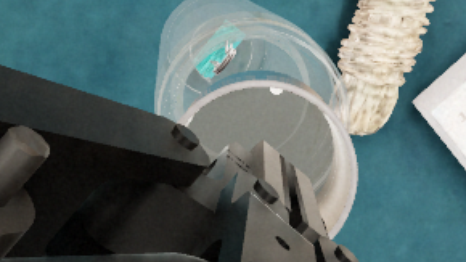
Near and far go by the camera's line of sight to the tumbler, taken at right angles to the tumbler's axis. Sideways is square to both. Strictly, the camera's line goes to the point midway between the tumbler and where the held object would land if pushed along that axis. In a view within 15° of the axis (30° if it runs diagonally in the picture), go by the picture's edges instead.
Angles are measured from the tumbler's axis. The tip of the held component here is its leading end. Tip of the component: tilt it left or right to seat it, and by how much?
Left by 6.9°

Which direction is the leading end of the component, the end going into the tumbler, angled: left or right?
right

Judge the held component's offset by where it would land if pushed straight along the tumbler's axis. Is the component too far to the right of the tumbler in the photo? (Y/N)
N

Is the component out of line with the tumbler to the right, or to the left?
left

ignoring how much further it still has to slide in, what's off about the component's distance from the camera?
it's too far

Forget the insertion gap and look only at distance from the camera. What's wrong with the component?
Too far from the camera.

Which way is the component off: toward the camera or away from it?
Away from the camera, 1.7 mm.
